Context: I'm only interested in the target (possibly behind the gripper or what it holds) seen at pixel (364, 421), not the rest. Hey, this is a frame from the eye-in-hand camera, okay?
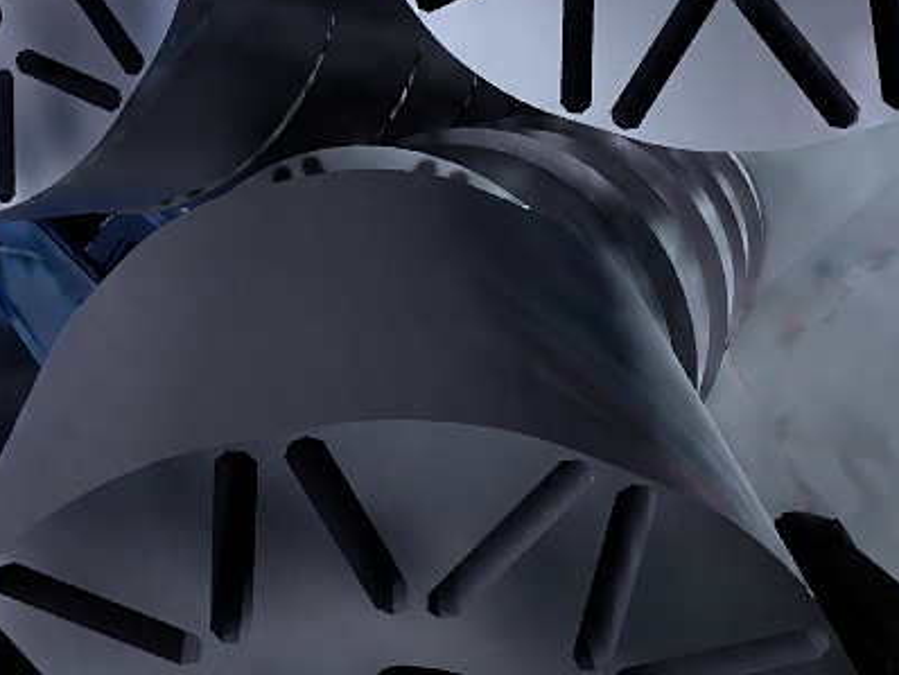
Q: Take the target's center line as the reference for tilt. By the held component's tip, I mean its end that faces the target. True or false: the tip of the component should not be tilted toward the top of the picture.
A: True
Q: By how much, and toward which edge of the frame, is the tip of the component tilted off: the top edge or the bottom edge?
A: 21° toward the top edge
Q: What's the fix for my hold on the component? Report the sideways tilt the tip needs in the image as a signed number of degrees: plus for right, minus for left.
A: 21°
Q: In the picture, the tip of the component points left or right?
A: left
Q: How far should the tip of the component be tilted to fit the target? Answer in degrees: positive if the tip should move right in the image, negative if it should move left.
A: +21°
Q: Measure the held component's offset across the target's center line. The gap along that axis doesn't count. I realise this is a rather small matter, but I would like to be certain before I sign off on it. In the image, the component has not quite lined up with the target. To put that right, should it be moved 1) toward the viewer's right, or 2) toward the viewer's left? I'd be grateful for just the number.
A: 2
